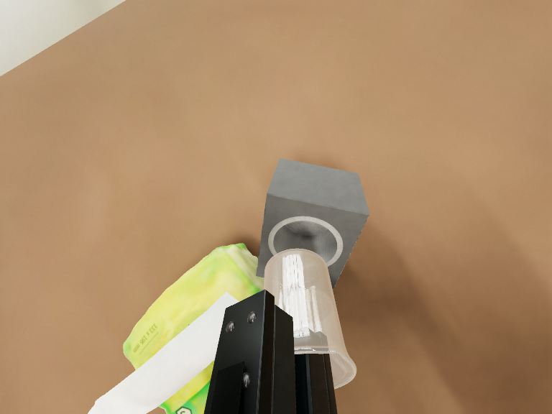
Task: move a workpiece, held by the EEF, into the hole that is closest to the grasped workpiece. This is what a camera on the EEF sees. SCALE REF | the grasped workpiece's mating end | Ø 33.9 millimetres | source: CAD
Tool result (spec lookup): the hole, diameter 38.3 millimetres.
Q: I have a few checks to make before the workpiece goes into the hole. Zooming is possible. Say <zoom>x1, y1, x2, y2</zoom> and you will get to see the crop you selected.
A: <zoom>220, 180, 400, 360</zoom>
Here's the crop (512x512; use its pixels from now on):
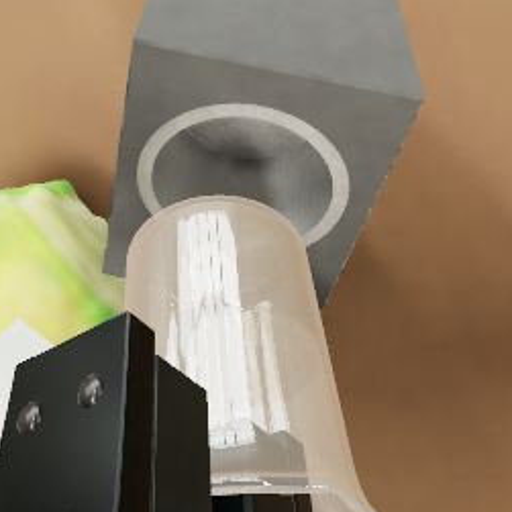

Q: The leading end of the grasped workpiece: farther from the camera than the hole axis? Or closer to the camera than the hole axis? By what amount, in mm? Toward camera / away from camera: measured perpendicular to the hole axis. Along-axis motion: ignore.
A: 0.9 mm farther

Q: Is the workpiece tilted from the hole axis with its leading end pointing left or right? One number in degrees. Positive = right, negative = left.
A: -9

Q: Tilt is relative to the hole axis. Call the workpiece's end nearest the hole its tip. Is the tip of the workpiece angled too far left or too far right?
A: Too far left
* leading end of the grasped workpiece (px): [214, 249]
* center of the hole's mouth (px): [240, 187]
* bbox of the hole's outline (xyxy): [151, 116, 333, 248]
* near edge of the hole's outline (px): [248, 117]
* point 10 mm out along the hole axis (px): [237, 223]
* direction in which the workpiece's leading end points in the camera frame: [0.01, -0.57, 0.82]
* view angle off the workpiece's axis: 50°
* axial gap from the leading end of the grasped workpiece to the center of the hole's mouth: 16.6 mm
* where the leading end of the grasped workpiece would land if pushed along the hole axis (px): [221, 188]
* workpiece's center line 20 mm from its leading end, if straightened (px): [204, 341]
